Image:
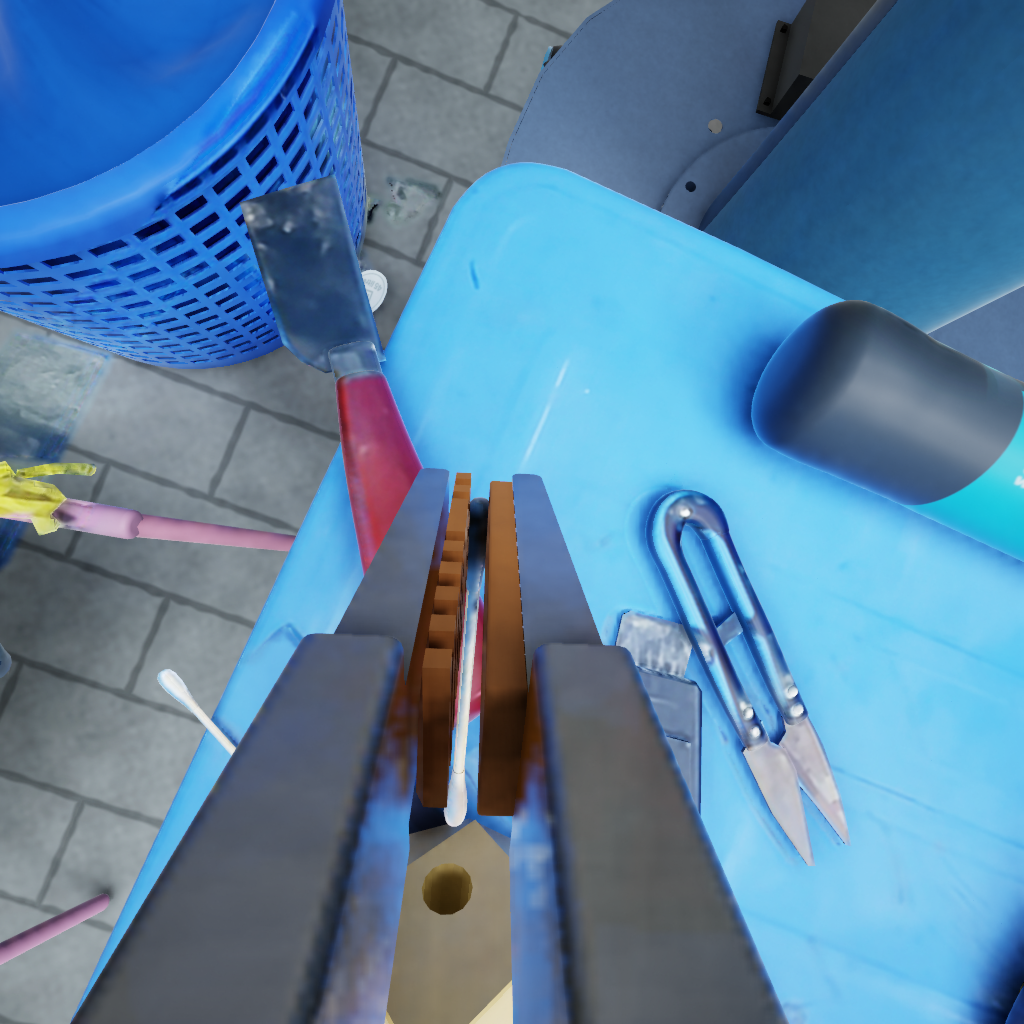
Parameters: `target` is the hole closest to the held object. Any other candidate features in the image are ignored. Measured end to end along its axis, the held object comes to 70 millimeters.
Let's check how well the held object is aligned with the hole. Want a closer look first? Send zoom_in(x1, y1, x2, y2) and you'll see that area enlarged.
zoom_in(300, 630, 600, 930)
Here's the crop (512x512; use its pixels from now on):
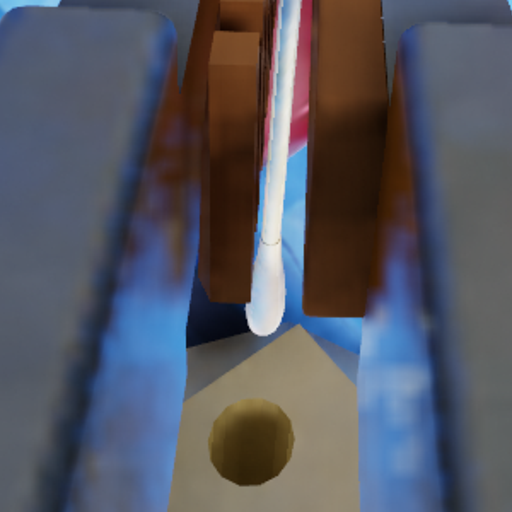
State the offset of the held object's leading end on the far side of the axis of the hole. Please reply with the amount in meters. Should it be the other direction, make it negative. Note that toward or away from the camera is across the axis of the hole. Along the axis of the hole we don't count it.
+0.0017
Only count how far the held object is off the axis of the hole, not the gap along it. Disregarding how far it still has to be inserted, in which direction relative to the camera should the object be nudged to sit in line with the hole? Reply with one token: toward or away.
toward
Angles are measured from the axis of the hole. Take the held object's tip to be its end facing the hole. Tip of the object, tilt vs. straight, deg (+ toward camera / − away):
-7°
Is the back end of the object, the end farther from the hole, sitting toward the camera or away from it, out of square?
Toward the camera
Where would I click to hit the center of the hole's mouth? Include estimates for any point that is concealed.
(251, 440)
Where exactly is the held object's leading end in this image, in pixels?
(263, 325)
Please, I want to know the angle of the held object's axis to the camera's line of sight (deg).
34
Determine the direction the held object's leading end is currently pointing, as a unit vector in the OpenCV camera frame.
[-0.10, 0.91, 0.41]
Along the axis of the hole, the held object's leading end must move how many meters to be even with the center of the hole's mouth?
0.0159 m
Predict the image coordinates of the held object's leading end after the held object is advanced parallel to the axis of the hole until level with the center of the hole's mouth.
(254, 426)
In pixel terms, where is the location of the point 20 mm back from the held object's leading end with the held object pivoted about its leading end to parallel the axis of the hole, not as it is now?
(275, 185)
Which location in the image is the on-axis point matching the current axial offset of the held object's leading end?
(260, 338)
